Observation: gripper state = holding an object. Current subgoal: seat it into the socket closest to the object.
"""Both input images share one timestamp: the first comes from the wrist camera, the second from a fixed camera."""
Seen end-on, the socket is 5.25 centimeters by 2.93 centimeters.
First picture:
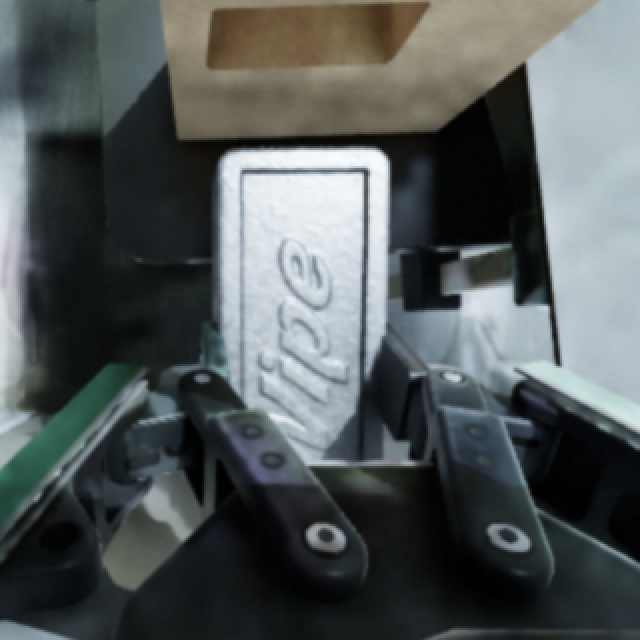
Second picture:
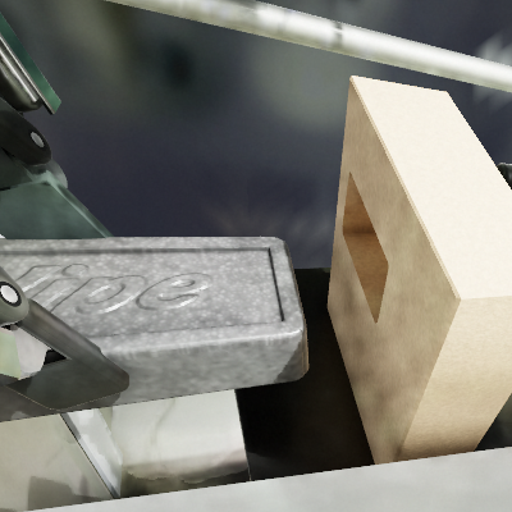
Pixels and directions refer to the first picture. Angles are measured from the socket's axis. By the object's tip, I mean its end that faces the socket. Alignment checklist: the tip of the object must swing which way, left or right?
left
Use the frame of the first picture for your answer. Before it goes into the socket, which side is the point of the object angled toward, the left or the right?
It's angled toward the right.
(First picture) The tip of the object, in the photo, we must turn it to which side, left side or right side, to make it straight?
left
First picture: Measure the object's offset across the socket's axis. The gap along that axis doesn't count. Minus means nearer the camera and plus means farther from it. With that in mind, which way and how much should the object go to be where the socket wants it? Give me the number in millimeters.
-28 mm
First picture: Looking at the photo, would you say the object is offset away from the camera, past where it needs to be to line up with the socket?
Yes
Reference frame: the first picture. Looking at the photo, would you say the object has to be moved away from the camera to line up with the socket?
No
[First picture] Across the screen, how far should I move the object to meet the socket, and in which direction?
5 mm to the right
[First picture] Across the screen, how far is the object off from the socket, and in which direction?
5 mm to the left
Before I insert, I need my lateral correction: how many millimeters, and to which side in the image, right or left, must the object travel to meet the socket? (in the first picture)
5 mm, right
